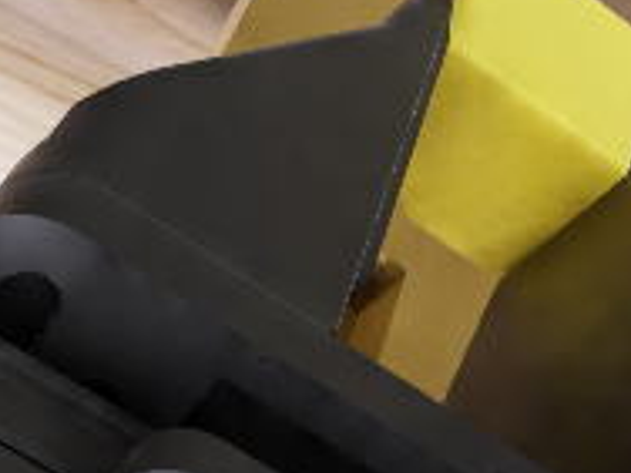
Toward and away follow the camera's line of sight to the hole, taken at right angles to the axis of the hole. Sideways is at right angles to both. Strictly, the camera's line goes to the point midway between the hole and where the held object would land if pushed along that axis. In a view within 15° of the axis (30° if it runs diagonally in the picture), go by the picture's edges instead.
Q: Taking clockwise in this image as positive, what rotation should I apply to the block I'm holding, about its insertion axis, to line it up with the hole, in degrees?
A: -3°
